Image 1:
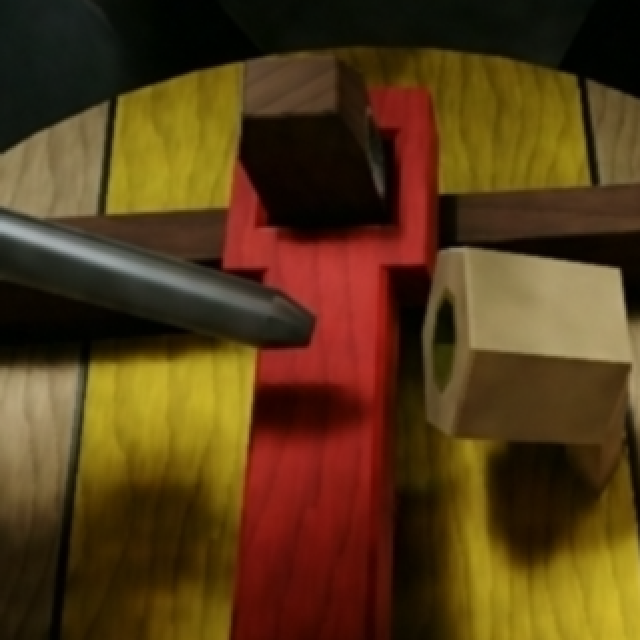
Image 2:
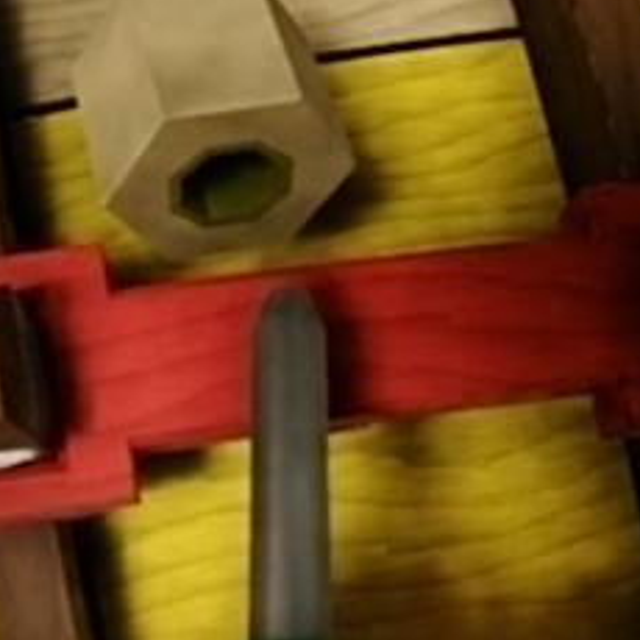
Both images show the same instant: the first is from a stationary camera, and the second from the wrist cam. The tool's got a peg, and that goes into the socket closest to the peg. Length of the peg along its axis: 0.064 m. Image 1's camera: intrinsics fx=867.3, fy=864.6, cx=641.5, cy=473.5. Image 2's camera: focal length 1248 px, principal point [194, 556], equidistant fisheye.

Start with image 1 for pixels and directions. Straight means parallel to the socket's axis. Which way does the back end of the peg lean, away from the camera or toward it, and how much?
Away from the camera, 7 degrees.

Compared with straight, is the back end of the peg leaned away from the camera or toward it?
Away from the camera

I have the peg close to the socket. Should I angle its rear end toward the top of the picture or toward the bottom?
Bottom

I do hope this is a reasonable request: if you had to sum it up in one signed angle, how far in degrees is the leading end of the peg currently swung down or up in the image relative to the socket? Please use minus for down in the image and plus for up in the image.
-11°

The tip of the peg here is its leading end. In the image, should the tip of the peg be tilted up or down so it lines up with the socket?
up

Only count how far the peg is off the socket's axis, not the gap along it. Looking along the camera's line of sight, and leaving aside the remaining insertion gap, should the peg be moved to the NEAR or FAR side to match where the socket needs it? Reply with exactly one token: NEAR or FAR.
FAR

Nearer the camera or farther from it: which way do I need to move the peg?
Farther from it.
